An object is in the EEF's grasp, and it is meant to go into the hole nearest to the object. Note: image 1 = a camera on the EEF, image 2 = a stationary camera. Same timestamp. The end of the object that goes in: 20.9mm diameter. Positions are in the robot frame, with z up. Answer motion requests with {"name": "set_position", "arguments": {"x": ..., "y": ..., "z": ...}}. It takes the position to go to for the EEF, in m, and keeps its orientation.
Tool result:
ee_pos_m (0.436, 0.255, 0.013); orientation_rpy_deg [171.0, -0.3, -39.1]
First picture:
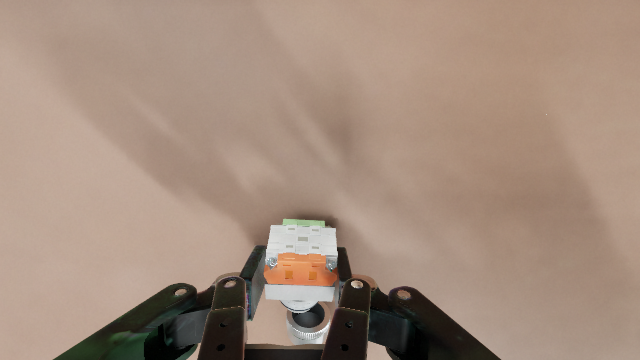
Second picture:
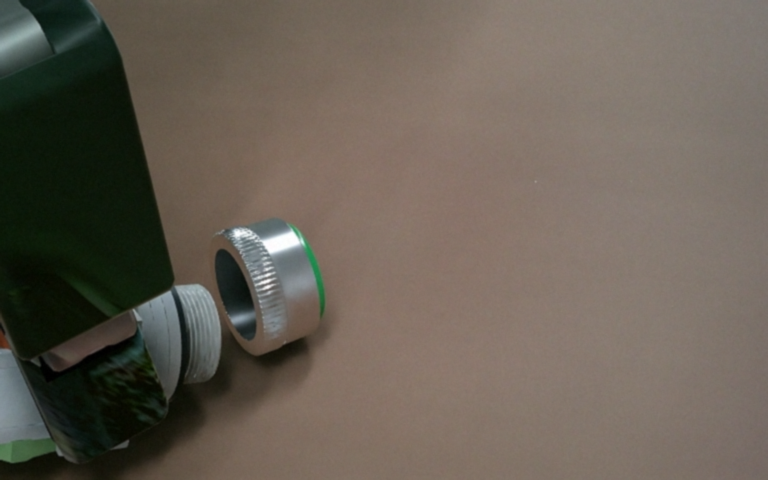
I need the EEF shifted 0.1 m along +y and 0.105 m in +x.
{"name": "set_position", "arguments": {"x": 0.541, "y": 0.355, "z": 0.013}}
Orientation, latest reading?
[171.0, -0.3, -39.1]
